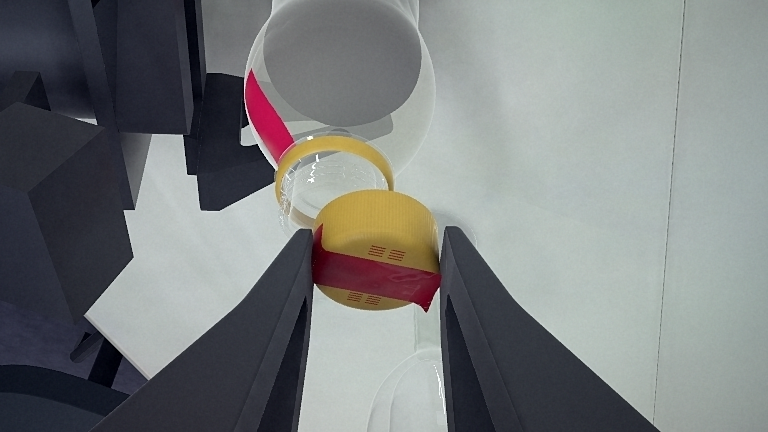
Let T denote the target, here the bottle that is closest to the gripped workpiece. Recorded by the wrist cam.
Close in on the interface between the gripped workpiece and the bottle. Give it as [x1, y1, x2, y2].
[260, 80, 540, 360]
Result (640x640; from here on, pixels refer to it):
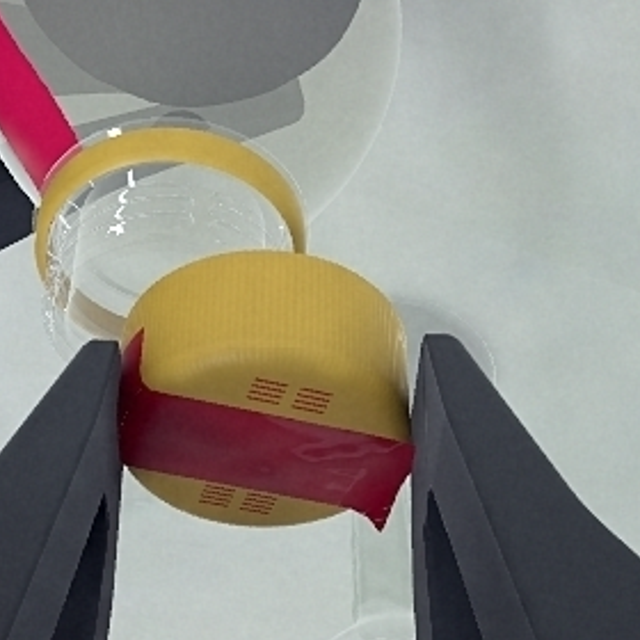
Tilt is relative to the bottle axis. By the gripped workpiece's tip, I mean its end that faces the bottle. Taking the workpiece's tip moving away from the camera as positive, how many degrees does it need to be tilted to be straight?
4°
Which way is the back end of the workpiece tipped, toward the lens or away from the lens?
Away from the lens
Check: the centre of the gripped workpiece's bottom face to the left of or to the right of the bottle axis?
Right
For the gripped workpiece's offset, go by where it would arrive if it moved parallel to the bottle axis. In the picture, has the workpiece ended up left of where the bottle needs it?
No
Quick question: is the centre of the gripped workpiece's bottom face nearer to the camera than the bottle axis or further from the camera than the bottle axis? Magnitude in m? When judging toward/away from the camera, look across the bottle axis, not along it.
0.0021 m nearer
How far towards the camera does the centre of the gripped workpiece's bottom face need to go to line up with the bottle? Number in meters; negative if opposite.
-0.0021
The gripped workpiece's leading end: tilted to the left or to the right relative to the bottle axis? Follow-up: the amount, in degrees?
1° right
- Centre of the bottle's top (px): (166, 331)
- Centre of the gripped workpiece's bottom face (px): (264, 351)
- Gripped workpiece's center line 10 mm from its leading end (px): (262, 426)
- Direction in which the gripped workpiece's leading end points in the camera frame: [0.00, -0.73, 0.69]
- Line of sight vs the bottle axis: 44°
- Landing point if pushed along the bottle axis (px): (263, 320)
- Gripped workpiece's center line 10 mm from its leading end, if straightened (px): (264, 422)
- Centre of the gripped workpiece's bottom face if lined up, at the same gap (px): (164, 362)
